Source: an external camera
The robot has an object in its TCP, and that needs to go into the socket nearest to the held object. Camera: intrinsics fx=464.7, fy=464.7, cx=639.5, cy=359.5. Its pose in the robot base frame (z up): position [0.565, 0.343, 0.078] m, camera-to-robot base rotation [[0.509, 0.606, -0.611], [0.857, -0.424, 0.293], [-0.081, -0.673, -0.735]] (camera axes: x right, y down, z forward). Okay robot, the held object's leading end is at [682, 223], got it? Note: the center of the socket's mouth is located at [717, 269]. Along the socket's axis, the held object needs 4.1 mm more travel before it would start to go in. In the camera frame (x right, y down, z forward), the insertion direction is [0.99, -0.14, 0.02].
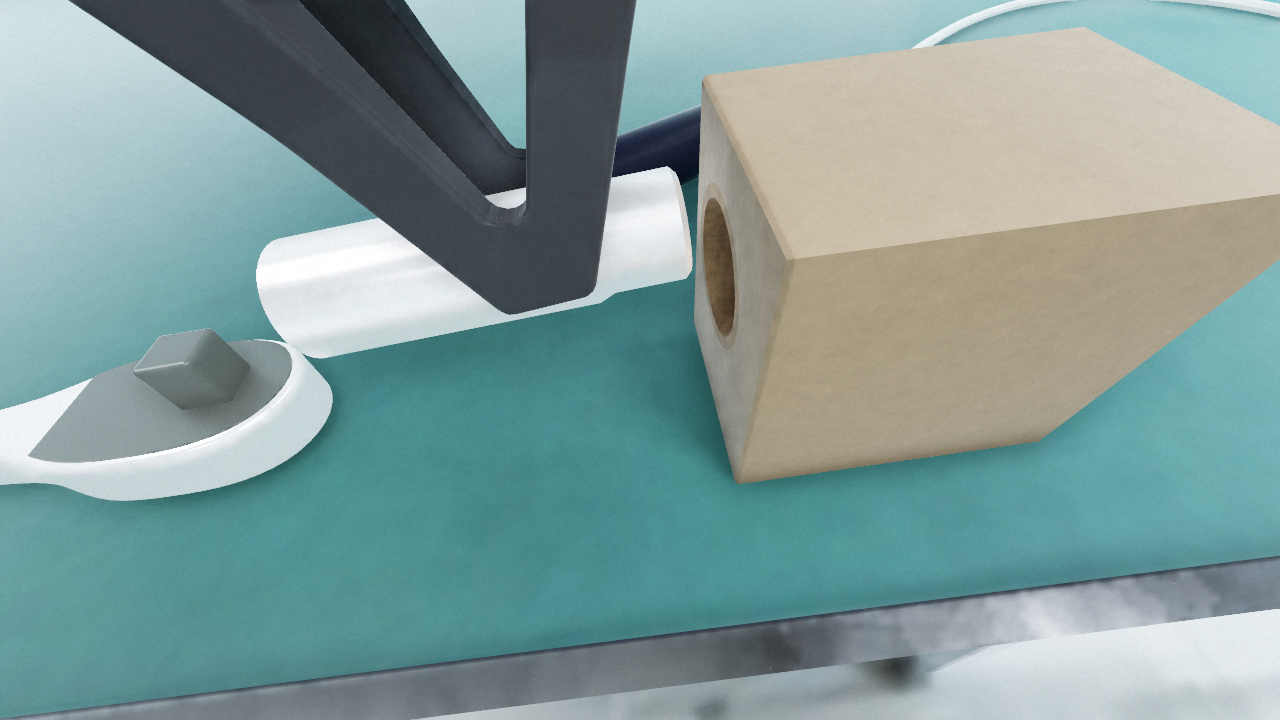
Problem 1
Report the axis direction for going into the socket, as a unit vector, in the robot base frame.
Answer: [0.41, 0.91, 0.00]
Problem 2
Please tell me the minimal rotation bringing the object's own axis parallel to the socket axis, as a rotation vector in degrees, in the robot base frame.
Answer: [-4, 2, -1]
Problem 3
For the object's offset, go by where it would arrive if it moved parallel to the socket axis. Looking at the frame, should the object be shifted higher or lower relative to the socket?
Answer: Lower
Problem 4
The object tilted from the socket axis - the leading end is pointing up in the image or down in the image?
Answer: up
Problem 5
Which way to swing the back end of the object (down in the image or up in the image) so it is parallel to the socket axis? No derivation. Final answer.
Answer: up
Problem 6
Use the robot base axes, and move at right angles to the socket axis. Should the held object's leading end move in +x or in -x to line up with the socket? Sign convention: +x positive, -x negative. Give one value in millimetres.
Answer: 7.7
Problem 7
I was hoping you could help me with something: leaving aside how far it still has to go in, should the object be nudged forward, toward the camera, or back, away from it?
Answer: forward
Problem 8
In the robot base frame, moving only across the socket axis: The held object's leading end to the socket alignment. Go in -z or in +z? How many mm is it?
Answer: 3.8 mm -z
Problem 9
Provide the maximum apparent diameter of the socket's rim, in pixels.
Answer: 141
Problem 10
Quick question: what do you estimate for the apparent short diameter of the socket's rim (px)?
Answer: 28
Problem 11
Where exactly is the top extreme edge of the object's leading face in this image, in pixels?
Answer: [672, 166]
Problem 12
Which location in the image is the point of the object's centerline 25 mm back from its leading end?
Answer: [534, 253]
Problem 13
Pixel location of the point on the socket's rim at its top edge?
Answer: [710, 197]
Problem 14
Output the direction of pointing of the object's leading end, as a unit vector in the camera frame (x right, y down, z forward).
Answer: [0.98, -0.19, -0.03]
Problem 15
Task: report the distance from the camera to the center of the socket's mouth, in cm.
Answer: 7.6 cm
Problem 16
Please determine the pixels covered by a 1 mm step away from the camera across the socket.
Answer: 1.3
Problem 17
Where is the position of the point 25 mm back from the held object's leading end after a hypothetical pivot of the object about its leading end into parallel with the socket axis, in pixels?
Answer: [531, 243]
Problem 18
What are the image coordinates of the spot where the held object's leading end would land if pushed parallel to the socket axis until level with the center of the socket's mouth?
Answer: [706, 219]
